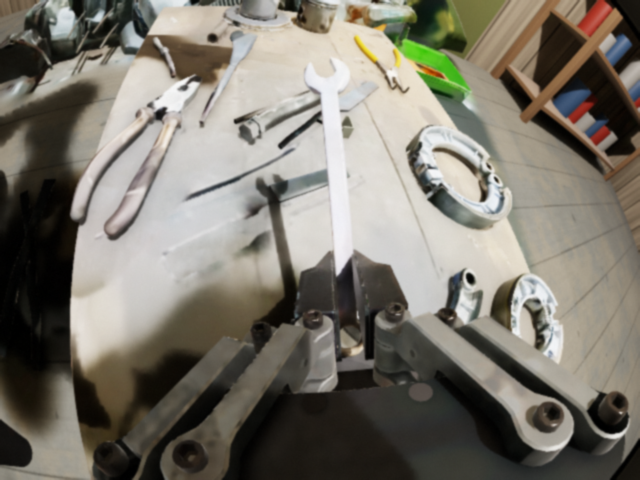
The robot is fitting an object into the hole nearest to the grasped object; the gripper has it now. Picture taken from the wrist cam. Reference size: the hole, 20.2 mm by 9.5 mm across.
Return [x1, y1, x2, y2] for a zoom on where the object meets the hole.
[220, 220, 420, 420]
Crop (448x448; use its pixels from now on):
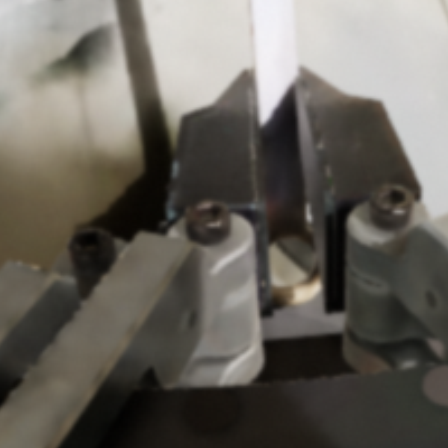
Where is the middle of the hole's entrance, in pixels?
(287, 300)
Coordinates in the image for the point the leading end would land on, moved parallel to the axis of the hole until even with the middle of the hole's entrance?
(288, 303)
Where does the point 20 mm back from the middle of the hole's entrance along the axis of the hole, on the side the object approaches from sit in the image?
(281, 206)
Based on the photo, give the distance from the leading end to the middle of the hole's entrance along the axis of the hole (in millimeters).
0.3
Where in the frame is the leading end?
(288, 301)
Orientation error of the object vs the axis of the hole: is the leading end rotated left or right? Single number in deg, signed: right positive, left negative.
-1
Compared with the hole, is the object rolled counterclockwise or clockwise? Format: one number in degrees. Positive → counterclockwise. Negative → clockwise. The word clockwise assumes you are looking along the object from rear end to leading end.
+3
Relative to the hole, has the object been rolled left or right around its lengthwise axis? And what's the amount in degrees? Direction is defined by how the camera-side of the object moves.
3 degrees right
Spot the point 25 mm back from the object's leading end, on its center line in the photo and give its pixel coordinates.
(281, 181)
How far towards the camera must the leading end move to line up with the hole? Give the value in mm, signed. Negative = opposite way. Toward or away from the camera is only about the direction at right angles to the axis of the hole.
-1.9
